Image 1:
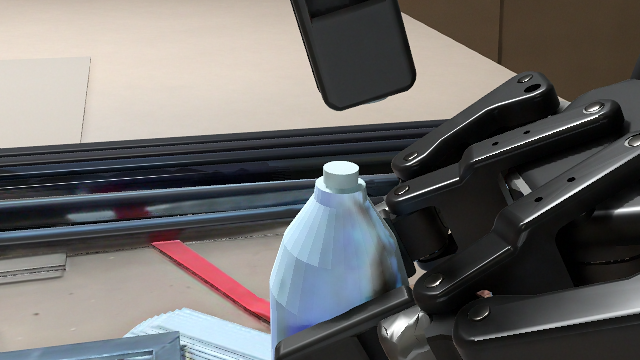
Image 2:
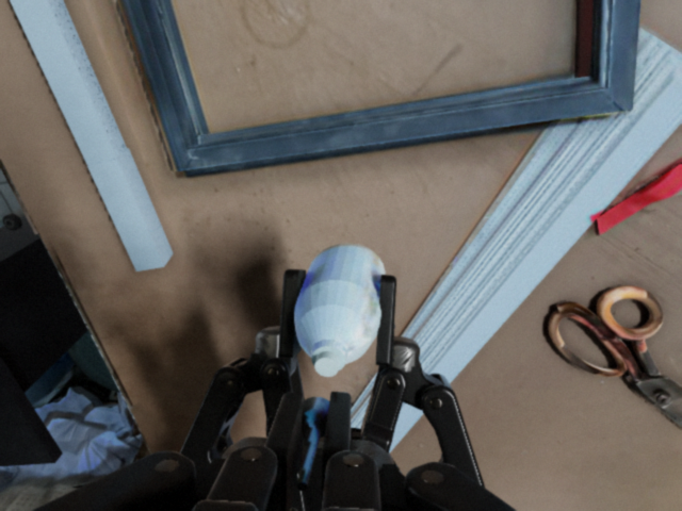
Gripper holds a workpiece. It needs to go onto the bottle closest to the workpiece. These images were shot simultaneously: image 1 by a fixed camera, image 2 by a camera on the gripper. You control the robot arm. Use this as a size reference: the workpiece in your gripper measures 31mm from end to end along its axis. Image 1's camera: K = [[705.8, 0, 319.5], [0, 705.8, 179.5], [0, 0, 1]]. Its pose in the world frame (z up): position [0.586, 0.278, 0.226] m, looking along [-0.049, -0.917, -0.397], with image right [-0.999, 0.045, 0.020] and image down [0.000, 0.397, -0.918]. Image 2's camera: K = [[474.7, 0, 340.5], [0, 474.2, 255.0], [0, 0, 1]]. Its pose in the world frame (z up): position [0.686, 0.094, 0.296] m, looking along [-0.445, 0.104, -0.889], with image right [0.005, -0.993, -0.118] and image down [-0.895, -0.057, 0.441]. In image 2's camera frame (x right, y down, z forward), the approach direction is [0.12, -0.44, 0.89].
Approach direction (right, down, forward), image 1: [-0.02, 0.92, 0.40]

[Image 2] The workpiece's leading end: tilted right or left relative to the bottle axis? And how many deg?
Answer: 0 degrees
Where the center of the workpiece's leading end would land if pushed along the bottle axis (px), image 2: (325, 376)

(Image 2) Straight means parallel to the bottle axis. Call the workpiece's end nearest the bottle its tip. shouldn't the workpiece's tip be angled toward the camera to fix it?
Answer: yes
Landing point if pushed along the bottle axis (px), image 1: (358, 168)
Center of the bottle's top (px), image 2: (326, 367)
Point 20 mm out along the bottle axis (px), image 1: (343, 90)
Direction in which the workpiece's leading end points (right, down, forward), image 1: [0.11, 0.92, 0.37]
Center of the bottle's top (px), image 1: (341, 167)
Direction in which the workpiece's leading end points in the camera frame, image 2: [0.09, -0.32, 0.94]
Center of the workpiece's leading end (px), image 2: (317, 413)
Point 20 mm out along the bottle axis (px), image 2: (317, 406)
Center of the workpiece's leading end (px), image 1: (361, 97)

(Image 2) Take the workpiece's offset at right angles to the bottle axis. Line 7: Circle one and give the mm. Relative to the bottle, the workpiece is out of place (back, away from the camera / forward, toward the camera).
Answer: Back, away from the camera, 4 mm

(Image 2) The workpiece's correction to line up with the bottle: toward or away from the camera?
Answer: Toward

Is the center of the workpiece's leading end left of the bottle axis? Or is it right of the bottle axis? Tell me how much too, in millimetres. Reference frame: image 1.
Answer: Right, 4 mm

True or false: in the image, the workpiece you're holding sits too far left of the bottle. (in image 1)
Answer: False
